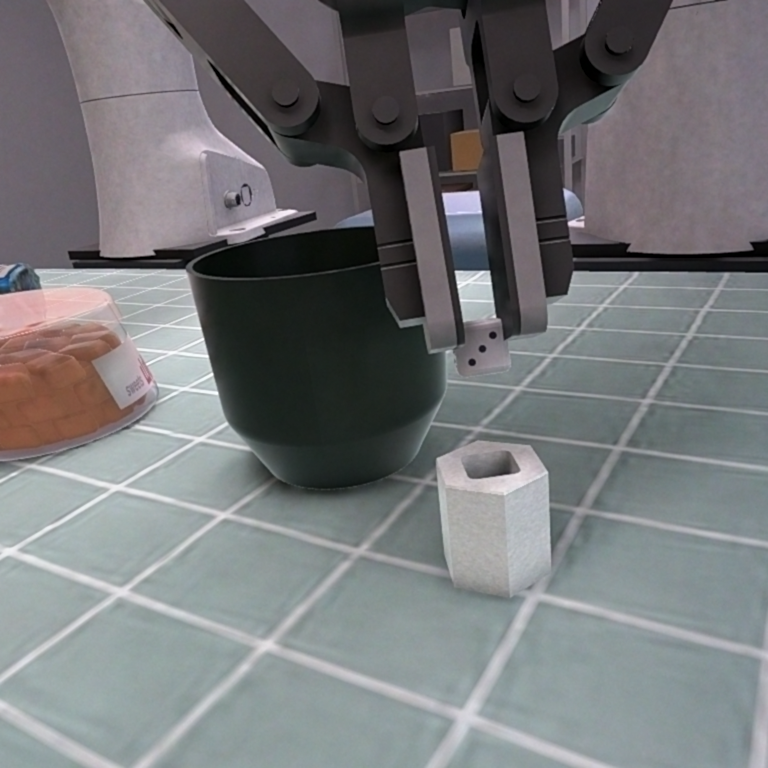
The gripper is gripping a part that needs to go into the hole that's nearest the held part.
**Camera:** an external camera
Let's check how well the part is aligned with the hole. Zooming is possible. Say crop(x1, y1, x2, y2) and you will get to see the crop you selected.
crop(340, 270, 630, 560)
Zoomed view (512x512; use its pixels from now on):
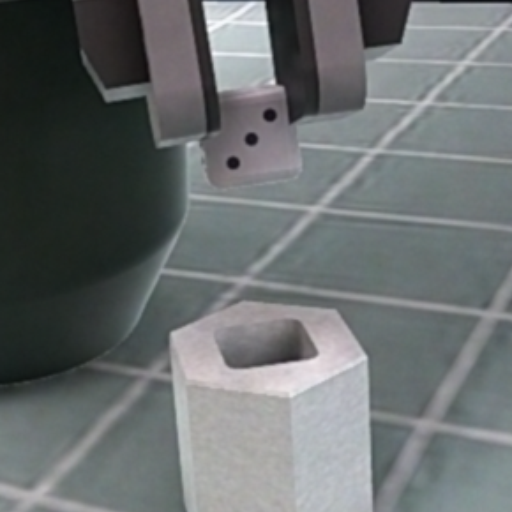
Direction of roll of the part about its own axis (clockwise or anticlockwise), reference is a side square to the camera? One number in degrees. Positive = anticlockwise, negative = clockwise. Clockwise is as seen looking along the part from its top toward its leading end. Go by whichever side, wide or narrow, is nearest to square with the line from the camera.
5.1
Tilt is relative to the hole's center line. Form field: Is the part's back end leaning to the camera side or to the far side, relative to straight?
The back end leans 13.6° to the far side.
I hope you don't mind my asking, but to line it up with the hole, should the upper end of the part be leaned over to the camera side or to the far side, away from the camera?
Camera side
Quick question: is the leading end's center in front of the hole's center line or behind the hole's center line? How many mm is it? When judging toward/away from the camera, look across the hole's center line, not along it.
in front, 1.7 mm
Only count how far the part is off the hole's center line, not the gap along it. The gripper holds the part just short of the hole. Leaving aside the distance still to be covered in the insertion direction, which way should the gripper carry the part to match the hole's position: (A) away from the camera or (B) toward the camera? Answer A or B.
A
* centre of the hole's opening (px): (264, 343)
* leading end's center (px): (252, 181)
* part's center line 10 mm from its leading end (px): (242, 100)
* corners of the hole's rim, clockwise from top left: (210, 329), (298, 316), (322, 358), (228, 371)
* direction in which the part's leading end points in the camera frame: [0.15, 0.98, 0.12]
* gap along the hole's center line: 23.2 mm
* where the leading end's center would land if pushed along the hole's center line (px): (263, 349)
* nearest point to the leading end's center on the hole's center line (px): (254, 176)
